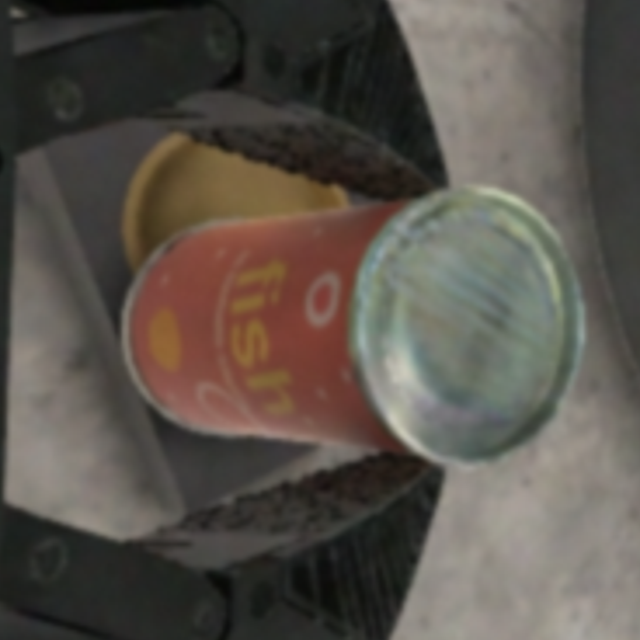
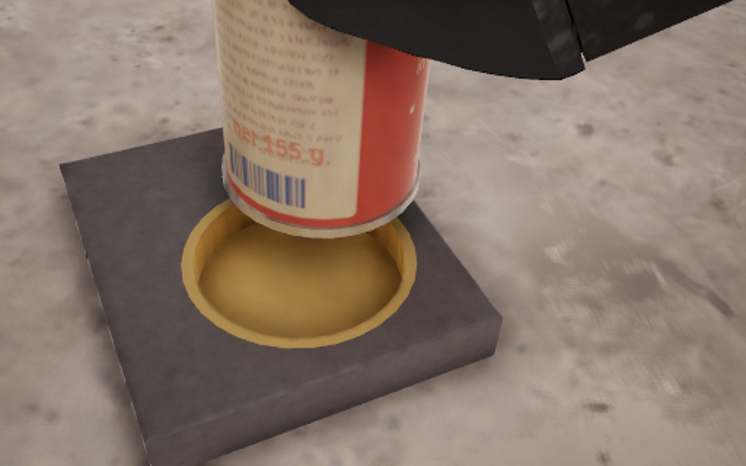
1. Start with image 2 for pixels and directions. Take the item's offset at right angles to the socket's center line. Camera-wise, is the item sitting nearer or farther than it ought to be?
farther
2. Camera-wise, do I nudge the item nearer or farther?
nearer
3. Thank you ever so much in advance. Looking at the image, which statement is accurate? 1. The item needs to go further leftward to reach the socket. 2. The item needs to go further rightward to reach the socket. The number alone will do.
1
